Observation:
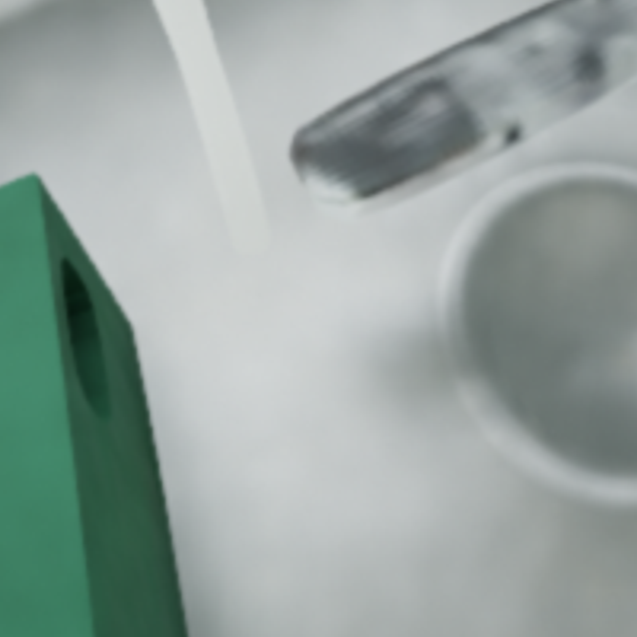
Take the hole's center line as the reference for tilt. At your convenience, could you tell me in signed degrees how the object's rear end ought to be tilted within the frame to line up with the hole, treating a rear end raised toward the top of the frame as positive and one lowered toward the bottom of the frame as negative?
-7°
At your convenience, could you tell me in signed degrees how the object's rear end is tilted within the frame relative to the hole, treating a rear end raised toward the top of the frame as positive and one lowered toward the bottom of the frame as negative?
+7°
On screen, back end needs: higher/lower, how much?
Lower, 7°
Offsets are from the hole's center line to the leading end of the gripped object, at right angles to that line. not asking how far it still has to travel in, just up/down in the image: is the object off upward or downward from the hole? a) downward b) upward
b
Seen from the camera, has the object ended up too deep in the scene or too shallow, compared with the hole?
Too deep
